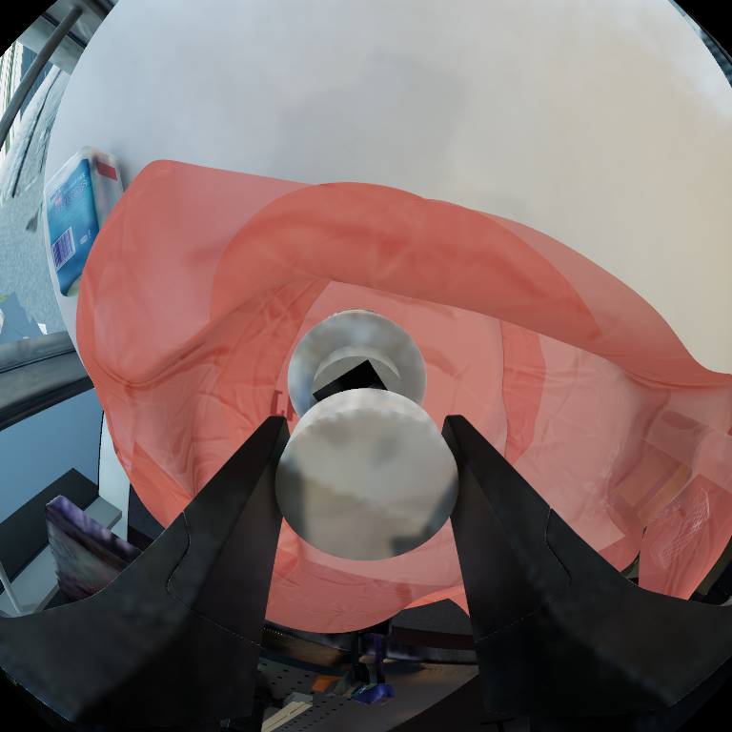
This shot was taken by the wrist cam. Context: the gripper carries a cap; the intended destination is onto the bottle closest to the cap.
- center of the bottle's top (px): (357, 403)
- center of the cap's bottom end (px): (366, 464)
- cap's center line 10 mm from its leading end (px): (367, 485)
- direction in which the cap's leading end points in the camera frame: [-0.02, -0.20, 0.98]
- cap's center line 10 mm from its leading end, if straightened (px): (367, 485)
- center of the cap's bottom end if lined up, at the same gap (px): (357, 439)
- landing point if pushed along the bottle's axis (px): (364, 423)
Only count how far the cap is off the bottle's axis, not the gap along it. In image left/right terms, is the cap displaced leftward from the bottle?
No
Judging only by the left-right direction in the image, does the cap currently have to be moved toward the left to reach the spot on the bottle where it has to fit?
Yes
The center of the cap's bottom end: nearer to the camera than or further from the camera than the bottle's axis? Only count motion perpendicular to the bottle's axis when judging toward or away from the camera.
further
